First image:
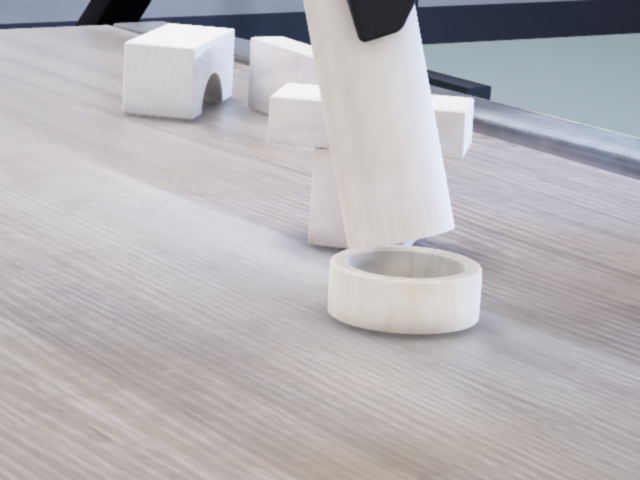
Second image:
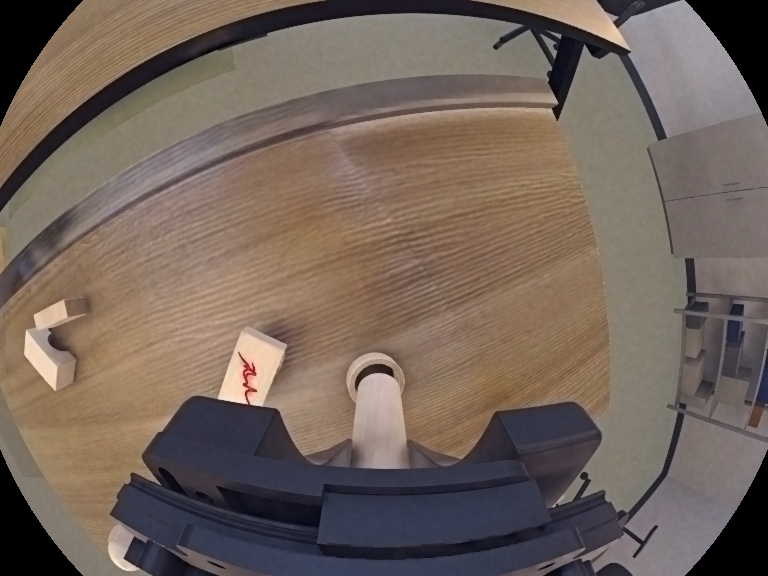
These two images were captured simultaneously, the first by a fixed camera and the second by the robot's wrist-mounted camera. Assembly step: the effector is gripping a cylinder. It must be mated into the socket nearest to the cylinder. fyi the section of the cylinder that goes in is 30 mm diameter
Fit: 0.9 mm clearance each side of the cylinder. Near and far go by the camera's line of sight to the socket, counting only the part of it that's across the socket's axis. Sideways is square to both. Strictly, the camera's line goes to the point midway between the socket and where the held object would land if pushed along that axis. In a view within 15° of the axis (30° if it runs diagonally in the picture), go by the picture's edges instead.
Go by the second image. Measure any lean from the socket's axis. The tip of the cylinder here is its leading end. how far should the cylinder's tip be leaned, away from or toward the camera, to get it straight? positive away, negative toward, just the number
+5°
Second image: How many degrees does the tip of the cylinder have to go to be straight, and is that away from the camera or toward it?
5°, away from the camera
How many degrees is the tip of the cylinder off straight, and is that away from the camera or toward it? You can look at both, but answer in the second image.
5°, toward the camera
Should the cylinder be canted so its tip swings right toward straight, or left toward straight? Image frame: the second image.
Left
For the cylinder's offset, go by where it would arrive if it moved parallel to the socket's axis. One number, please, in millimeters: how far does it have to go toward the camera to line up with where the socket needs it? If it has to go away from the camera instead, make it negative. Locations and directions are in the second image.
+2 mm
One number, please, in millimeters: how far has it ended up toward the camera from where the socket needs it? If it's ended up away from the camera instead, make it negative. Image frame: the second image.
-2 mm
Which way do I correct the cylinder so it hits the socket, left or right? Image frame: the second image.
right
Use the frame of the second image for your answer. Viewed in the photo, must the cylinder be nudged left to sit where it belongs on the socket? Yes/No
No
